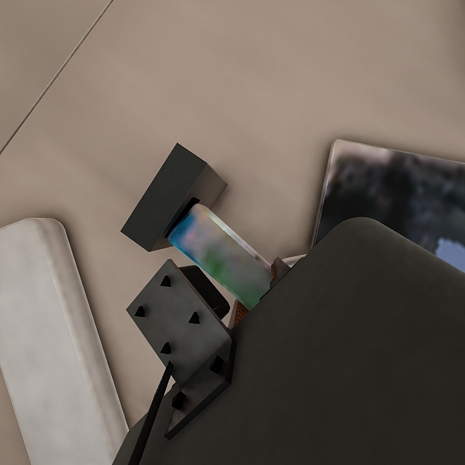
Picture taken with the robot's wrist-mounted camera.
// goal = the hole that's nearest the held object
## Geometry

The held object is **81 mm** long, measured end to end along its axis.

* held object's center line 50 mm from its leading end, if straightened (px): (248,264)
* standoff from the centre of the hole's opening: 2 mm
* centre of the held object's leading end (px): (185,219)
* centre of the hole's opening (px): (183,217)
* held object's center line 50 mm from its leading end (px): (243,270)
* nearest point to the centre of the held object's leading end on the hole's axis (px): (186,219)
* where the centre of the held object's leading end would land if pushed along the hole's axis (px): (182,217)
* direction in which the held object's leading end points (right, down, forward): [-0.76, -0.65, 0.08]
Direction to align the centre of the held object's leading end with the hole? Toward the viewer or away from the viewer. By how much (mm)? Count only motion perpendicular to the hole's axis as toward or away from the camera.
Can't tell exactly from this view: somewhere between 7 mm toward and 5 mm away. A closer look or another angle would help.
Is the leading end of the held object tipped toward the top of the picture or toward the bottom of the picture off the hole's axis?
up
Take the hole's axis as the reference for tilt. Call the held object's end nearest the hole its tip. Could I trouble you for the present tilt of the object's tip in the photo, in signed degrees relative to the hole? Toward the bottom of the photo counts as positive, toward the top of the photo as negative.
-6°
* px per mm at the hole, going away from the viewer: 0.4
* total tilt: 6°
